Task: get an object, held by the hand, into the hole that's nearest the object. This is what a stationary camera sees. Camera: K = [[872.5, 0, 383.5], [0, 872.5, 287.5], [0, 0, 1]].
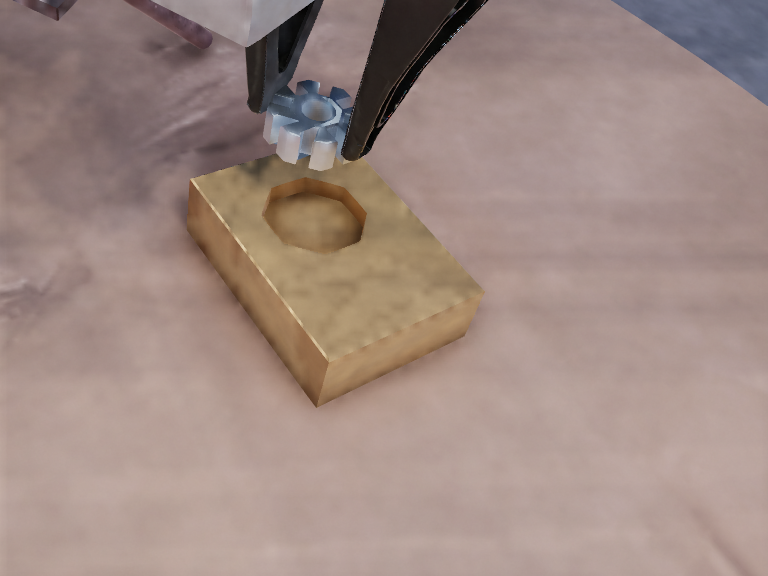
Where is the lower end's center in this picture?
x=311, y=138

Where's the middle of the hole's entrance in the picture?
x=315, y=214

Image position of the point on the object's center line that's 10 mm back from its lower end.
x=316, y=114

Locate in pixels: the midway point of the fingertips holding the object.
x=307, y=130

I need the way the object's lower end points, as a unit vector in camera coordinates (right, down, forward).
[-0.22, 0.64, 0.73]

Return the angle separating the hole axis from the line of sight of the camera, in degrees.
46°

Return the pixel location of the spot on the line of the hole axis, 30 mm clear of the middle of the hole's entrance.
x=329, y=148

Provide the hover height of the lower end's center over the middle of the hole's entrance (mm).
25.4 mm

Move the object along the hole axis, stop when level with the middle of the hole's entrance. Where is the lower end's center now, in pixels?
x=301, y=193

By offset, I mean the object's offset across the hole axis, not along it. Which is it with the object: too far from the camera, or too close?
Too far from the camera, 8.8 mm.

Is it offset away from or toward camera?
Away

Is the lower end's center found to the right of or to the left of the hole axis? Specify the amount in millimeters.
Left, 6.3 mm

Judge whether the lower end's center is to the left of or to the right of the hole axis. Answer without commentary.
Left

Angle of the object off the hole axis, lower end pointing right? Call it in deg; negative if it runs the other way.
0
